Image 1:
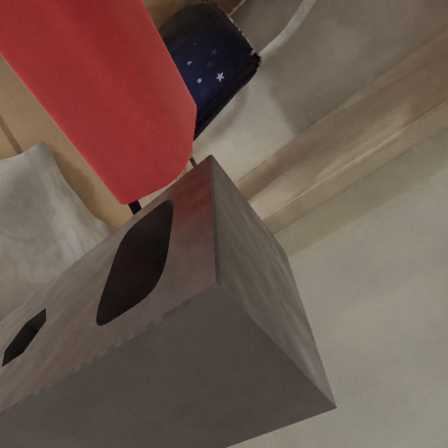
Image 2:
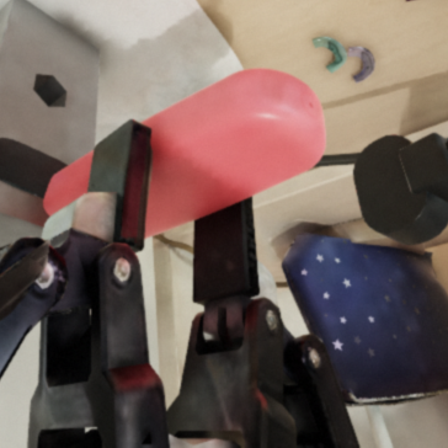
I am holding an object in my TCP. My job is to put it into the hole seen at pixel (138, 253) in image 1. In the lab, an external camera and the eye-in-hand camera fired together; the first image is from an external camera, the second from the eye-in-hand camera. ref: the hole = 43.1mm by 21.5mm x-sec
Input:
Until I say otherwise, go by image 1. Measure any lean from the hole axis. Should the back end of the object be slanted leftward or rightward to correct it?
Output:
It should be slanted leftward.
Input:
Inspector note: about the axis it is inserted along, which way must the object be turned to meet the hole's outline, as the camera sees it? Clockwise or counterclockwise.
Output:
counterclockwise
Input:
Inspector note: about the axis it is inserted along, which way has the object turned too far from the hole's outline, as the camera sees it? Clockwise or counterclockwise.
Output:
clockwise
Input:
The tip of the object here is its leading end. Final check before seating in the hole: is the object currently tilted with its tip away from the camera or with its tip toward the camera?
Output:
It is tilted with its tip 10.4° away from the camera.
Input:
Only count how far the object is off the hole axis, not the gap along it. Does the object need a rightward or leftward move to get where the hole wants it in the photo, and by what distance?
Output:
Leftward, 21.9 mm
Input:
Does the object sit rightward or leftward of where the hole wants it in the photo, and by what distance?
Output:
Rightward, 21.9 mm
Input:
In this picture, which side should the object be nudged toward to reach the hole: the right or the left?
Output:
It should be nudged toward the left.
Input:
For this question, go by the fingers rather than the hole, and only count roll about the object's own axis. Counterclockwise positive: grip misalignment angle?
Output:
-3.5°
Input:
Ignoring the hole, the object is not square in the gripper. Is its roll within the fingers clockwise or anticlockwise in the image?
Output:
Clockwise
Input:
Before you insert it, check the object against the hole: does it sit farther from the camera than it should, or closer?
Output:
Farther
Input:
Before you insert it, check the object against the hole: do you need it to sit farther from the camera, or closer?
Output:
Closer
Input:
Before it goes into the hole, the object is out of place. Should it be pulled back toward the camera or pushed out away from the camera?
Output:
Pulled back
